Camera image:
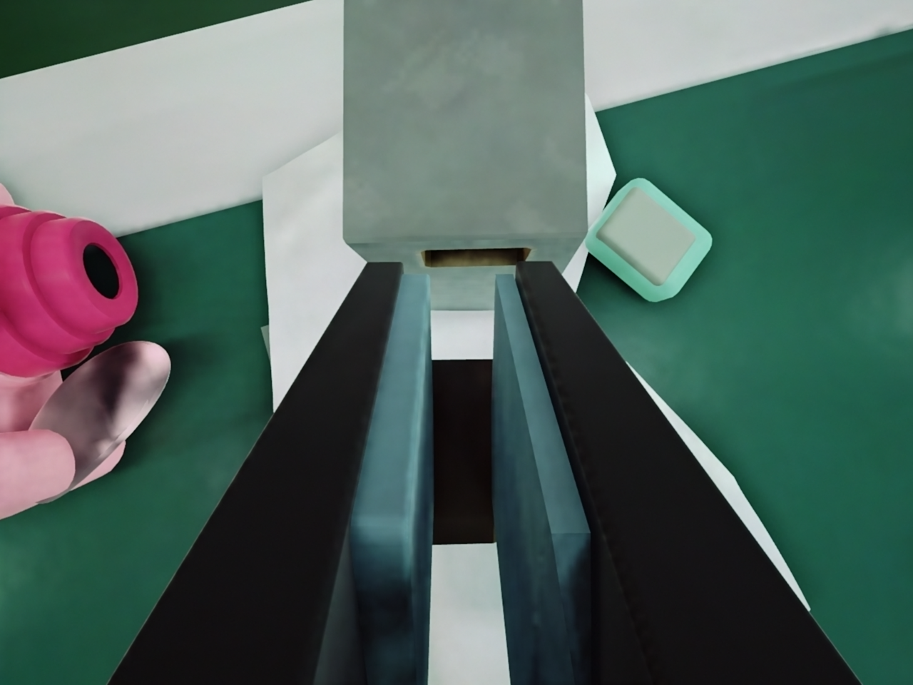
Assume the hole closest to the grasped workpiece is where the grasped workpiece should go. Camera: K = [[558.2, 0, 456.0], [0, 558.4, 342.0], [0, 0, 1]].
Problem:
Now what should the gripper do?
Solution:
Roll the grasped workpiece 7 deg counterclockwise, as seen from its back end. Shift the grasped workpiece 2 mm right. Then slide it straight in.

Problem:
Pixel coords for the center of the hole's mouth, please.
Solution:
(474, 258)

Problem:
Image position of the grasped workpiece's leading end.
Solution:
(460, 359)

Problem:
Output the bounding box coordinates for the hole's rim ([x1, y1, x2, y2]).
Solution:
[414, 247, 532, 267]

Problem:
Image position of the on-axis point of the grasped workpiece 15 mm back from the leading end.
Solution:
(461, 475)

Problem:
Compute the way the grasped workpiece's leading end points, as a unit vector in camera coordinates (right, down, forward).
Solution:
[-0.01, -1.00, 0.04]

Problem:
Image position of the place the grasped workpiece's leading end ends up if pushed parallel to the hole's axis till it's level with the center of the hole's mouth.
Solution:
(459, 257)

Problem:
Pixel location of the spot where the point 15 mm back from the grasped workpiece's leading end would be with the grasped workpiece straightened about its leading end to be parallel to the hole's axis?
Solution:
(461, 476)
